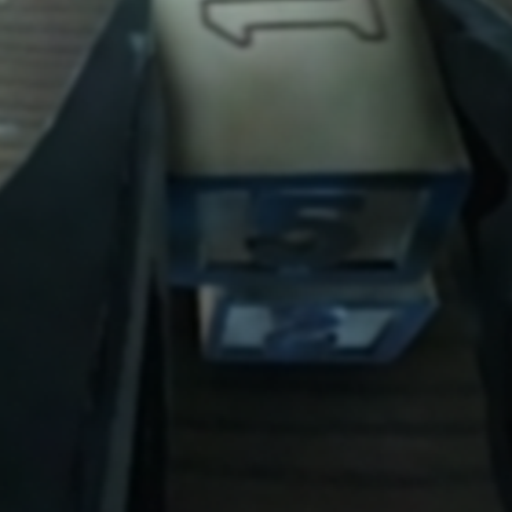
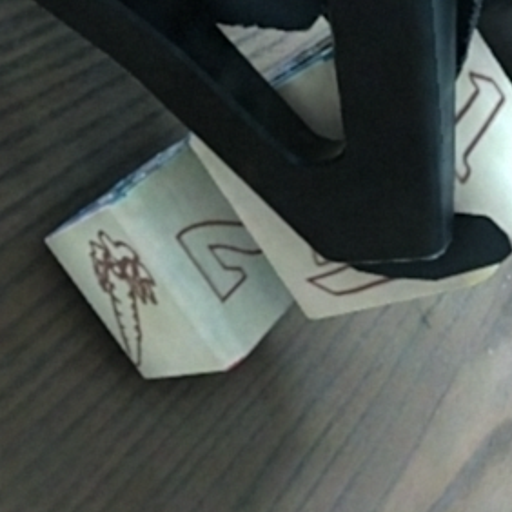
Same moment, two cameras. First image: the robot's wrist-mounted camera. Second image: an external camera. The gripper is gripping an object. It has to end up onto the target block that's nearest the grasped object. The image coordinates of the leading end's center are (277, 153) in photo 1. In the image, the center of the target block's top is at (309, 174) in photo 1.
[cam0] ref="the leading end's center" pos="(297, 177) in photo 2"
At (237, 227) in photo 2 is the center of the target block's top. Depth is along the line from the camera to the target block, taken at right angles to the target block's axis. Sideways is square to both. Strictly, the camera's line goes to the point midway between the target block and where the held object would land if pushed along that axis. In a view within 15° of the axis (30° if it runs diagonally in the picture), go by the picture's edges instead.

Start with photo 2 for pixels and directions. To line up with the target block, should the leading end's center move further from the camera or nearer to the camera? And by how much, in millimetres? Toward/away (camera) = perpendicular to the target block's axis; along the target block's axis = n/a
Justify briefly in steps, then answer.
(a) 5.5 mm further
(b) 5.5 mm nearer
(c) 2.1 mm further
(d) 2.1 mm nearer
Photo 2: leading end at (297, 177), target block at (237, 227)
Photo 1: leading end at (277, 153), target block at (309, 174)
Let g be the gap along the axis, d the offset away from photo 2's camera, and s the offset downward in photo 2
s ≈ -3.6 mm
In photo 2 it looks 11.0 mm out along the axis: 0.6 g + 0.8 d + 0.02 s = 11.0
In photo 1 it looks -4.6 mm across the axis (right is positive): -0.98 d - 0.21 s = -4.6
Solving: g = 11.2 mm, d = 5.5 mm
So: b

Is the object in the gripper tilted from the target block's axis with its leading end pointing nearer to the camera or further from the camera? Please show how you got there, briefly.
Leading end at (297, 177)
20 mm back along its center line: (400, 133)
If it were straight, that would be at (394, 136)
The difference has a component of 7.5 px further from the camera
At about 4.95 px/mm, that's 7.5 / 4.95 = 1.5 mm
Its back end leans asin(1.5 / 20) = 4° that way, so its leading end points nearer to the camera
So: nearer

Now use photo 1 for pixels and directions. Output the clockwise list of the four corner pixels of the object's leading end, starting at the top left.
(165, 50), (364, 46), (422, 286), (168, 288)

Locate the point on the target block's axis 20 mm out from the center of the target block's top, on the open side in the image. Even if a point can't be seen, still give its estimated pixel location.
(332, 108)

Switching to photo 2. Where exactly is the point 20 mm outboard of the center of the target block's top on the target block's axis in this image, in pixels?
(319, 195)

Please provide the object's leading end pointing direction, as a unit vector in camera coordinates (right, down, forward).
[-0.61, 0.35, 0.71]

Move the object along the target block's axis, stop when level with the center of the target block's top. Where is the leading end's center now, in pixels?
(254, 196)

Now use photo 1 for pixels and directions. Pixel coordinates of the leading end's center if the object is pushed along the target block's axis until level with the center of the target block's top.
(268, 188)
